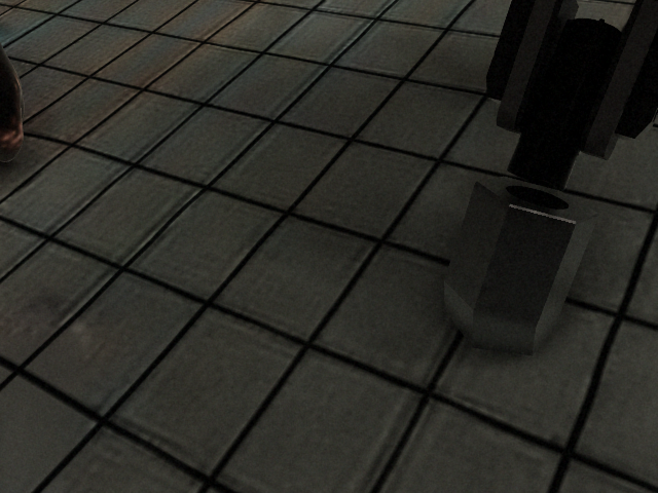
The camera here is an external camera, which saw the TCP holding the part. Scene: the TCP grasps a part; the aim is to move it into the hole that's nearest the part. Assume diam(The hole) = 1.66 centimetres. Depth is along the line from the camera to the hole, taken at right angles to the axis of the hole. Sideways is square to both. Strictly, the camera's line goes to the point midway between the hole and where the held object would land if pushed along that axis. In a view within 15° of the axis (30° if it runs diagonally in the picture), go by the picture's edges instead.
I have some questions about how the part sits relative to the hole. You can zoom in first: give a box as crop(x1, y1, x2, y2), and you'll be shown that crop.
crop(348, 0, 658, 310)
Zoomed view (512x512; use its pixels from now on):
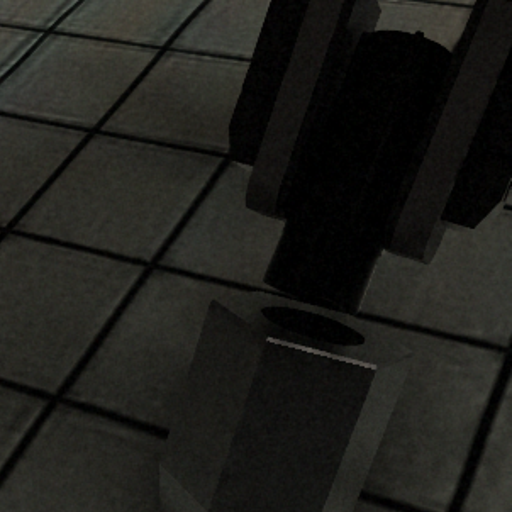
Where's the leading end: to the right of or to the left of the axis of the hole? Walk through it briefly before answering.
Leading end at x=308, y=297, hole at x=312, y=325
Gap along the axis ≈ 3.5 mm
Pushed straight in, it lands at x=301, y=317
Its miss has a component of 12.9 px left
Scale that way ≈ 6.46 px/mm
Offset = 12.9 / 6.46 = 2.0 mm
Answer: Left
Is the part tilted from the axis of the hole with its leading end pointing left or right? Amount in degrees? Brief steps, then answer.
Leading end at x=308, y=297
30 mm back along its center line: x=382, y=118
If it were straight, that would be at x=374, y=109
The difference has a component of 9.6 px right
At about 6.75 px/mm, that's 9.6 / 6.75 = 1.4 mm
Its tail end leans asin(1.4 / 30) = 3° that way, so its leading end points left
Answer: Left, 3 deg
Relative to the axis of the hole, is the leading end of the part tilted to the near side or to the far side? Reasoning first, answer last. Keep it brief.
If it were straight, the part would be seen about 78° from end-on
It's seen about 96° from end-on
Its tail end leans 96 - 78 = 18° to the far side, so its leading end points to the near side
Answer: Near side
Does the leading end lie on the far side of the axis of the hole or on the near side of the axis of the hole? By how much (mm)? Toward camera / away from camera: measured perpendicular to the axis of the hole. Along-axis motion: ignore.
Far side, 2.7 mm
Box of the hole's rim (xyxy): [261, 306, 365, 345]
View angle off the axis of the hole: 77 deg
